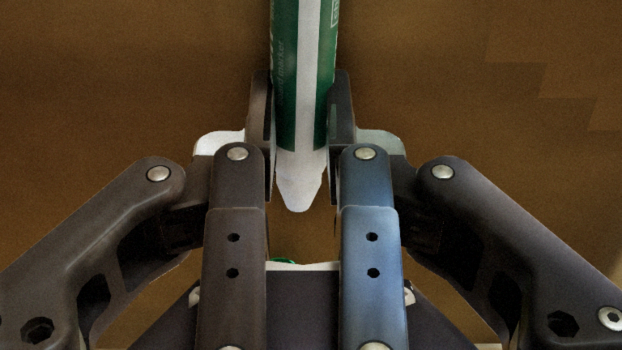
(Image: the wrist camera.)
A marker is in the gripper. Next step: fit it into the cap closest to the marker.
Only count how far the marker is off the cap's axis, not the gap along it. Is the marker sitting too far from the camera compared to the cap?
No
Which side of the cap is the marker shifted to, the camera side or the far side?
The camera side, 2.5 mm.
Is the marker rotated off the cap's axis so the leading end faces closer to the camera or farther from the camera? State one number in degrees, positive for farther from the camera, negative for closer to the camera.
+1
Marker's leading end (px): [297, 203]
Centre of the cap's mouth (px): [278, 273]
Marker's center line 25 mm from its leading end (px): [300, 143]
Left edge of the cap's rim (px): [258, 273]
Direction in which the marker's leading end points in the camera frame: [-0.04, 0.77, 0.64]
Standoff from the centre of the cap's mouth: 36.0 mm
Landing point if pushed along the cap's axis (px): [296, 278]
